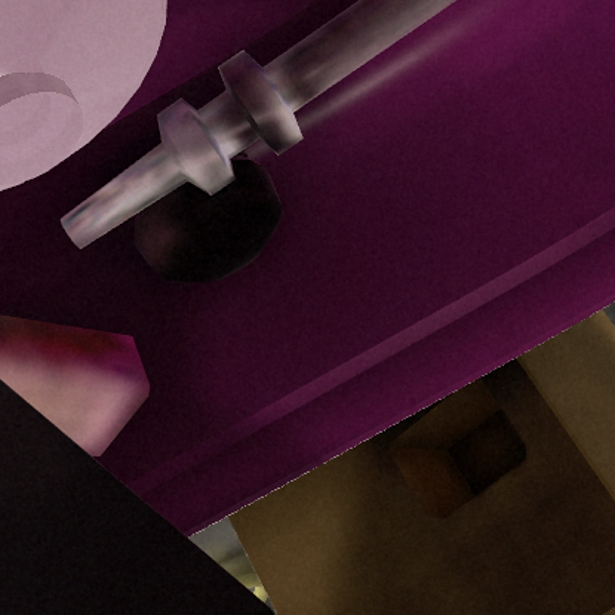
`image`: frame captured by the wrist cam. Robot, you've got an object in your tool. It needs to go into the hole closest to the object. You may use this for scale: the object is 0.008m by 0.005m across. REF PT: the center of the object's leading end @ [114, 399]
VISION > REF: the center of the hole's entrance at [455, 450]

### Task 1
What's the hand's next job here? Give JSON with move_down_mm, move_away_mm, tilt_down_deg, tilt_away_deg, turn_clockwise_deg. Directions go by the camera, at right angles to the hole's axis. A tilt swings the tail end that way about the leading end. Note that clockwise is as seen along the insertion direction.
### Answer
{"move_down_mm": 2.2, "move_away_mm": 2.4, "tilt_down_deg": 3, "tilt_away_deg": -14, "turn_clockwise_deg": 1}
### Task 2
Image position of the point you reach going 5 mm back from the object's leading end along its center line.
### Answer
[53, 390]
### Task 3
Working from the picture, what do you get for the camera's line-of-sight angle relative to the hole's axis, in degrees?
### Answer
30
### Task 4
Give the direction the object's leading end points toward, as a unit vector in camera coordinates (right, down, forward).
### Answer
[0.86, 0.14, 0.49]
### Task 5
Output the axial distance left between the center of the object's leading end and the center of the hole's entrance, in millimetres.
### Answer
50.9
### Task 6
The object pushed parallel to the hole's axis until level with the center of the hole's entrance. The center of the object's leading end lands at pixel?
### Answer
[478, 429]
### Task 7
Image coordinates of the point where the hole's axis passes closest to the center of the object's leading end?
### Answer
[88, 428]
